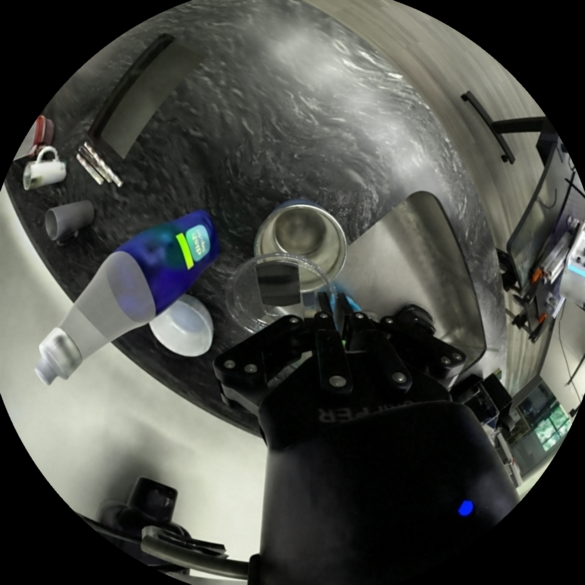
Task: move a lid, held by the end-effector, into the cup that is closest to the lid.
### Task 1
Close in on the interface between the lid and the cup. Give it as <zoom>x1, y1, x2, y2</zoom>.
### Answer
<zoom>180, 160, 370, 350</zoom>
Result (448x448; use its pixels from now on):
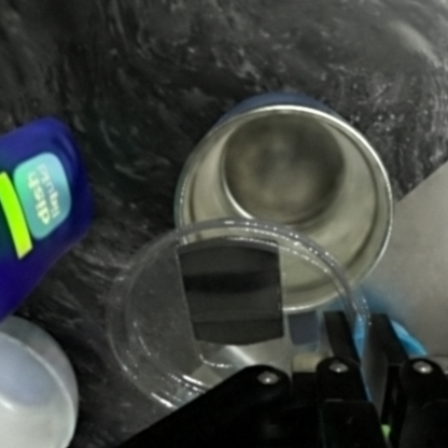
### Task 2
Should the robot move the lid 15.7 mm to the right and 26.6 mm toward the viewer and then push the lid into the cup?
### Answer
Not yet. Tilt the lid's tail end 10° toward the viewer, pivoting on its leading end. Then make that move, and guide it straight in.
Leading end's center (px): (239, 314)
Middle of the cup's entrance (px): (285, 216)
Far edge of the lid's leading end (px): (239, 390)
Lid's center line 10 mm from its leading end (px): (237, 332)
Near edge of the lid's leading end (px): (240, 214)
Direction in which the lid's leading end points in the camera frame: [0.03, -0.62, 0.79]
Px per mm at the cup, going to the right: 2.5
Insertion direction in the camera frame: [0.01, -0.47, 0.88]
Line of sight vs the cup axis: 17°
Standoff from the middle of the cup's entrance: 34.9 mm
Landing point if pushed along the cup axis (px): (244, 275)
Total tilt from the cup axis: 10°
